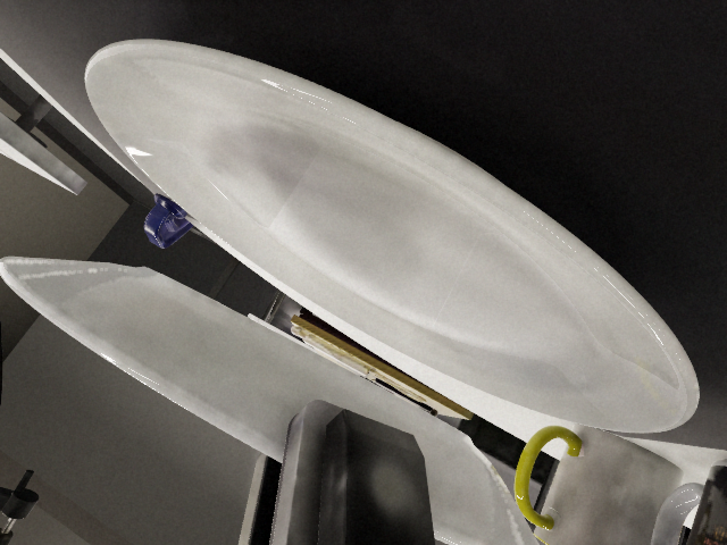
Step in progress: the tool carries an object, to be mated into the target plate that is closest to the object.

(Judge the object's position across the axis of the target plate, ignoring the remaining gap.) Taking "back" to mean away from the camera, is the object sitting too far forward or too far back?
too far forward
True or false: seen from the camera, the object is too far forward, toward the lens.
True
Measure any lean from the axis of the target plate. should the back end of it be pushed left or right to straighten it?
left
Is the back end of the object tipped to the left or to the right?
right
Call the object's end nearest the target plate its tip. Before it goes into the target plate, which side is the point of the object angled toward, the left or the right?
It's angled toward the left.
